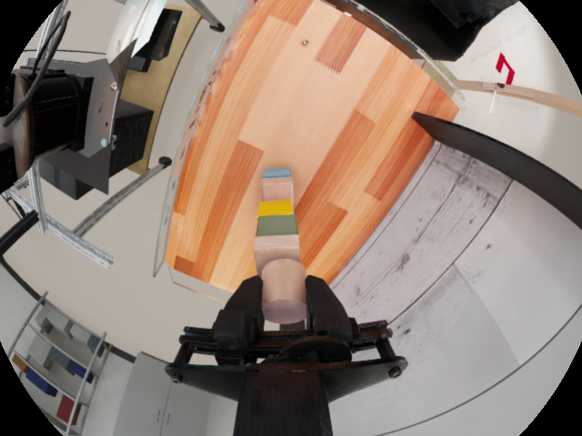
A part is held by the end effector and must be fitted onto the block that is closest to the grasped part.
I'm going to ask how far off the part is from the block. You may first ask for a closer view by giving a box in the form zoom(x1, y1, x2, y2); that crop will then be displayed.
zoom(230, 230, 340, 340)
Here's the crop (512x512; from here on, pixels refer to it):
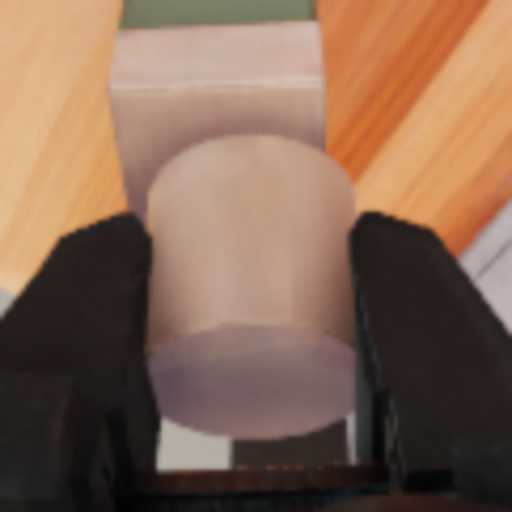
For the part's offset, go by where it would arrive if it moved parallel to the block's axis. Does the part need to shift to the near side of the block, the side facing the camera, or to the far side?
near
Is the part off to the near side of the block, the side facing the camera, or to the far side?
far
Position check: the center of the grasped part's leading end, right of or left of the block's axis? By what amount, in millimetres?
right, 4 mm
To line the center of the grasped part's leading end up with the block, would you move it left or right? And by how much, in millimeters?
left, 4 mm
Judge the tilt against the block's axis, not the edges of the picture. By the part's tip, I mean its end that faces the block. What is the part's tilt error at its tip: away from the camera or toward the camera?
The tip is off by 4.3° toward the camera.
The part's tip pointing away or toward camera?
toward
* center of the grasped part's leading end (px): (252, 203)
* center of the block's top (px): (222, 166)
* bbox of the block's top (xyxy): [103, 80, 328, 238]
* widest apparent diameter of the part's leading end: 206 px
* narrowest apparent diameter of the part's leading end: 133 px
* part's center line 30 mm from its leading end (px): (255, 387)
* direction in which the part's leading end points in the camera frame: [-0.03, -0.57, 0.82]
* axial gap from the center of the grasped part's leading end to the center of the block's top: 5 mm
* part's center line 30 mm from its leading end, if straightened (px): (254, 378)
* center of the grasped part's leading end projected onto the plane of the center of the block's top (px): (252, 181)
